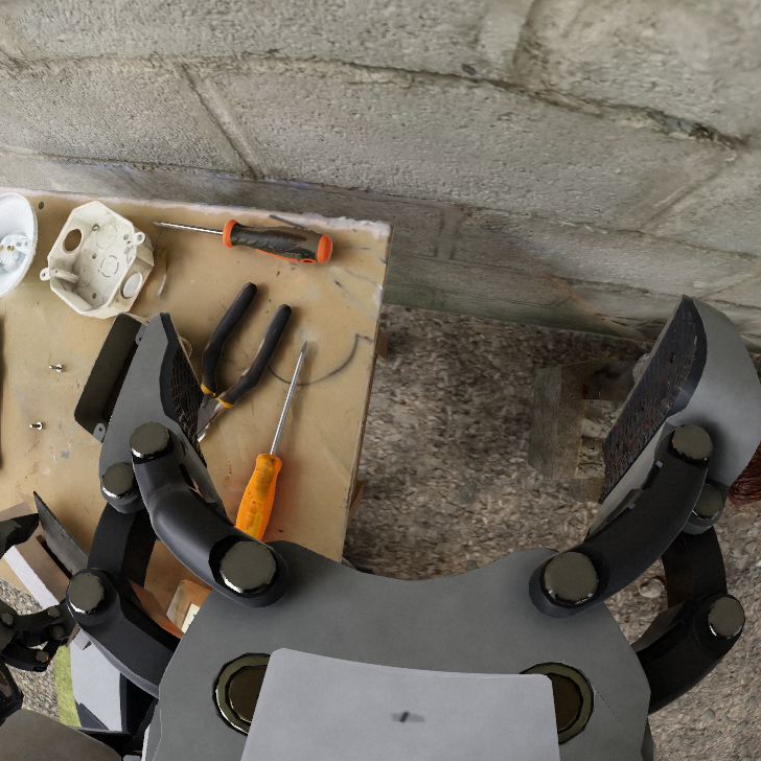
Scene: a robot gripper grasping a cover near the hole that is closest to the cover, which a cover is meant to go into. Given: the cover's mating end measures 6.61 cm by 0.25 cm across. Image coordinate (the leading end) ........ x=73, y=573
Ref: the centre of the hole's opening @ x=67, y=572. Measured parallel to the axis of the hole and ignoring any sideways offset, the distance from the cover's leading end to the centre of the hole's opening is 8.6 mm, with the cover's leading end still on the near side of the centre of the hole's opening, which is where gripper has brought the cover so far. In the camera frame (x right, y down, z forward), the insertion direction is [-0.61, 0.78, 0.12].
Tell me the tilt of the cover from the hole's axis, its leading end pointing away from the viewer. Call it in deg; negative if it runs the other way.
19

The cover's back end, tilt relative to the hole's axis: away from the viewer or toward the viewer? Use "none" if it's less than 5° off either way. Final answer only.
toward

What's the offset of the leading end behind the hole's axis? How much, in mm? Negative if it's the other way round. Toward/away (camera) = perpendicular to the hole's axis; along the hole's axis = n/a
-3.3

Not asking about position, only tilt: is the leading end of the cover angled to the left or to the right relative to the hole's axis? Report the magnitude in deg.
10° right

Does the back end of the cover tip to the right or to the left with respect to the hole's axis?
left

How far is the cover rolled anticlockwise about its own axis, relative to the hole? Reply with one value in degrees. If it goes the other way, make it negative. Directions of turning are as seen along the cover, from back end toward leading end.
1

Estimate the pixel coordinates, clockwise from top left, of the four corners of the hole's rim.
x=39, y=542, x=44, y=540, x=96, y=601, x=92, y=605

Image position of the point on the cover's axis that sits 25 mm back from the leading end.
x=71, y=565

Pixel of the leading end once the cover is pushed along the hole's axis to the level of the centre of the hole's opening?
x=71, y=578
